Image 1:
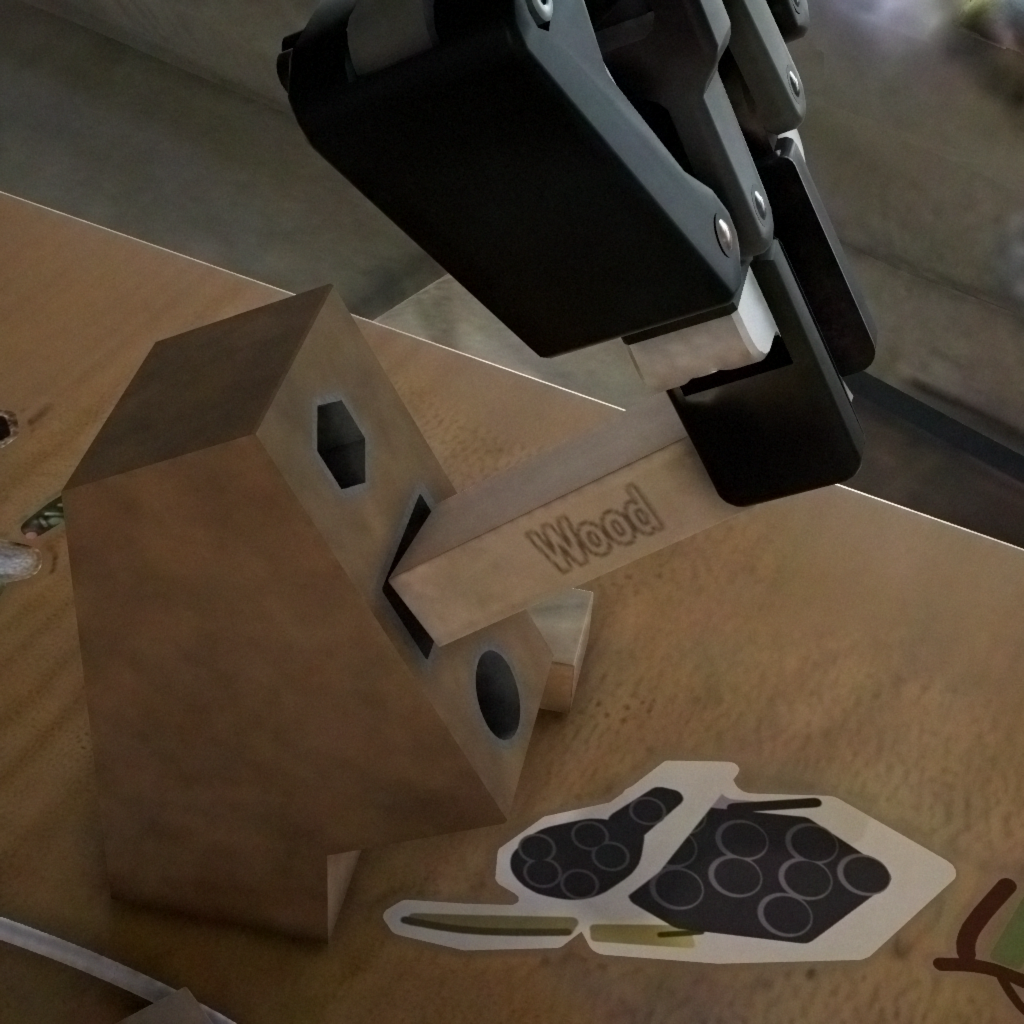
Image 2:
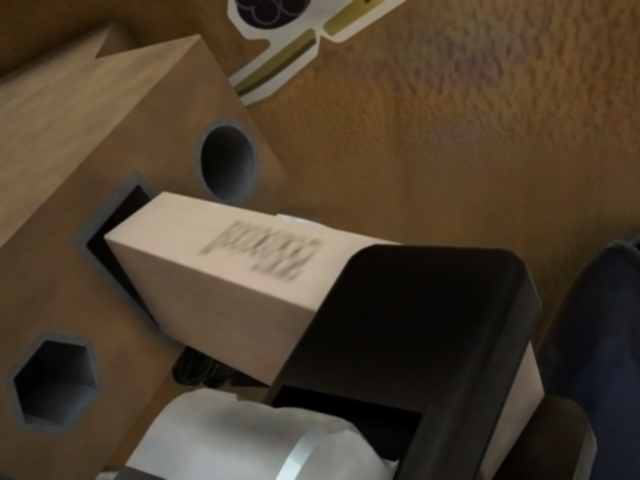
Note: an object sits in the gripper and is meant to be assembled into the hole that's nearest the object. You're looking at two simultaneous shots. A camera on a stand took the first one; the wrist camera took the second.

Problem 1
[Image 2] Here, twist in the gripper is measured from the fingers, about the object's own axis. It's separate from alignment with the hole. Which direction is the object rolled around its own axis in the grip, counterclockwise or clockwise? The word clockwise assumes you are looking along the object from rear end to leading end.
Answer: Clockwise
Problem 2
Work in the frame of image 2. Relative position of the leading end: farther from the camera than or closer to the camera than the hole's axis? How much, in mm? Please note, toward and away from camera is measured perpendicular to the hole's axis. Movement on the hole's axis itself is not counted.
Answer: Farther, 0.5 mm
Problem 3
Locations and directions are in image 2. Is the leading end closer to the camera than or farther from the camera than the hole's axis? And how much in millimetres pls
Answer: Farther, 0.5 mm
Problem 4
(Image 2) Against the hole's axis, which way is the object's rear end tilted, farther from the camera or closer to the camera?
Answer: Closer
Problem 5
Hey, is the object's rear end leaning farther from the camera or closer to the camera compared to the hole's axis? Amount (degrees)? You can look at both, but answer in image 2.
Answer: Closer, 7.2°
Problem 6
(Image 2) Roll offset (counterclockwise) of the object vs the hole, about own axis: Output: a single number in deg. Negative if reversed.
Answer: -8.1
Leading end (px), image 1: [436, 574]
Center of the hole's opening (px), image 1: [423, 575]
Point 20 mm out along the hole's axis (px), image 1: [527, 549]
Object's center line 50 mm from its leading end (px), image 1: [678, 460]
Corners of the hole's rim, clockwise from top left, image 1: [420, 492], [462, 562], [427, 660], [381, 589]
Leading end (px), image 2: [163, 263]
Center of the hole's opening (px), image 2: [152, 261]
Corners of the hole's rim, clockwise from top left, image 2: [138, 183], [209, 275], [166, 335], [85, 245]
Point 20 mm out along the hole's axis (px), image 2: [225, 265]
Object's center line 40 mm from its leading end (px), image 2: [302, 313]
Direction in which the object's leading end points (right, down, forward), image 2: [-0.68, -0.16, 0.71]
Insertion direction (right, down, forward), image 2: [-0.78, -0.01, 0.62]
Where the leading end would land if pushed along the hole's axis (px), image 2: [154, 263]
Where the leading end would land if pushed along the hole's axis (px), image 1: [422, 578]
